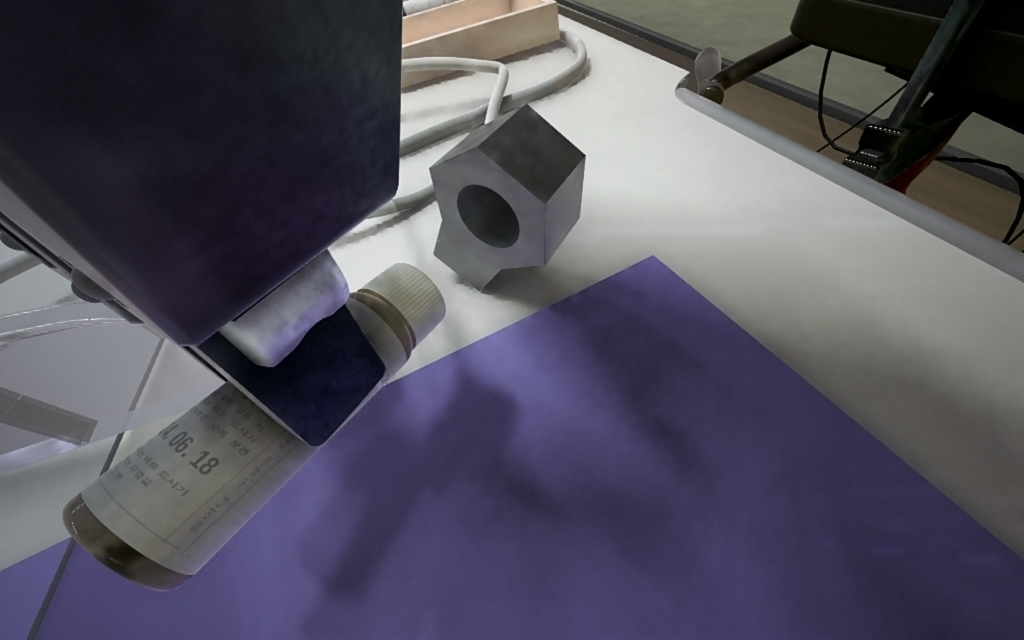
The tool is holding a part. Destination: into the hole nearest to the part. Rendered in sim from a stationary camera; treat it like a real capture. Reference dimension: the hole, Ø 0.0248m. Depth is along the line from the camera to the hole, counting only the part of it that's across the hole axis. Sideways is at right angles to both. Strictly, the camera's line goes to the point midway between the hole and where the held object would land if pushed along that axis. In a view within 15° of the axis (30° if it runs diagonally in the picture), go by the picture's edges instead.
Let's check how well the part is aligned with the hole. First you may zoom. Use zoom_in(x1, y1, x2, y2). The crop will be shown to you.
zoom_in(20, 10, 650, 640)
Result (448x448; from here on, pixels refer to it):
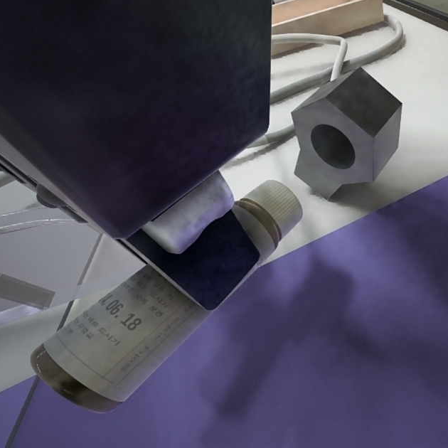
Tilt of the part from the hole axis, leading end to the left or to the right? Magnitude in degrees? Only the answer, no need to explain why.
5° right
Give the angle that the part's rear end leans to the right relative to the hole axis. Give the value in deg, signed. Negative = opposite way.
-5
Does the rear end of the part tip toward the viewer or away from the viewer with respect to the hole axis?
Toward
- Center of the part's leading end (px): (283, 200)
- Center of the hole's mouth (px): (332, 148)
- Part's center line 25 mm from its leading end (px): (236, 241)
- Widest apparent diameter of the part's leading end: 53 px
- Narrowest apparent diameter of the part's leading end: 25 px
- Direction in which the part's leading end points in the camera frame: [0.53, -0.62, 0.58]
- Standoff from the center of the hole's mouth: 36.9 mm
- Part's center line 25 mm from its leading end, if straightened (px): (240, 246)
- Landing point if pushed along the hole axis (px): (332, 148)
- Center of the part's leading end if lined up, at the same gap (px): (283, 200)
